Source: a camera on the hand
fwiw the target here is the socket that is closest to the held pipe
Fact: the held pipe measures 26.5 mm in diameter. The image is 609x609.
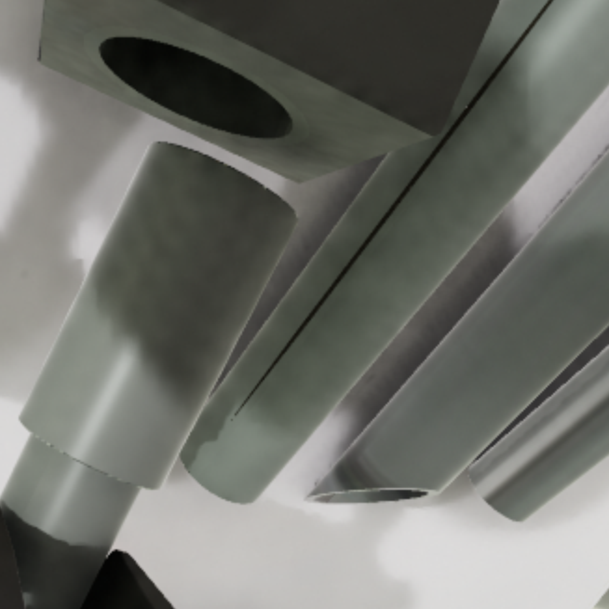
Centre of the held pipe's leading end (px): (223, 184)
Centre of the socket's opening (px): (195, 91)
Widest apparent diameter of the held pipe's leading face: 168 px
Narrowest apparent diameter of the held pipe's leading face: 36 px
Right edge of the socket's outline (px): (291, 131)
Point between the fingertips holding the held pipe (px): (39, 551)
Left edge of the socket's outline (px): (99, 51)
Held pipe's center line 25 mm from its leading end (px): (152, 328)
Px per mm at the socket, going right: 6.8
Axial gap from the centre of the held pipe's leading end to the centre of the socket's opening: 9.3 mm
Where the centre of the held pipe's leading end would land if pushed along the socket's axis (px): (247, 126)
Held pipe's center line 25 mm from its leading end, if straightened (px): (163, 333)
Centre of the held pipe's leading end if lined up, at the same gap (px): (171, 153)

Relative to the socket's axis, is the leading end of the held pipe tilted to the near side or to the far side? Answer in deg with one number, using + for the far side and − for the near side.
0

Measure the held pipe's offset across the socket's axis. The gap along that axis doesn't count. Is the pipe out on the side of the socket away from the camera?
Yes

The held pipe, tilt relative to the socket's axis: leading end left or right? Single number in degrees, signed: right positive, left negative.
5

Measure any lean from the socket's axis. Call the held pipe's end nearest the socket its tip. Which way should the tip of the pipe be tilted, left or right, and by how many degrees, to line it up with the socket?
Left, 5 degrees

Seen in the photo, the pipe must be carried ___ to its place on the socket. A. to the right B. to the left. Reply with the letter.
B
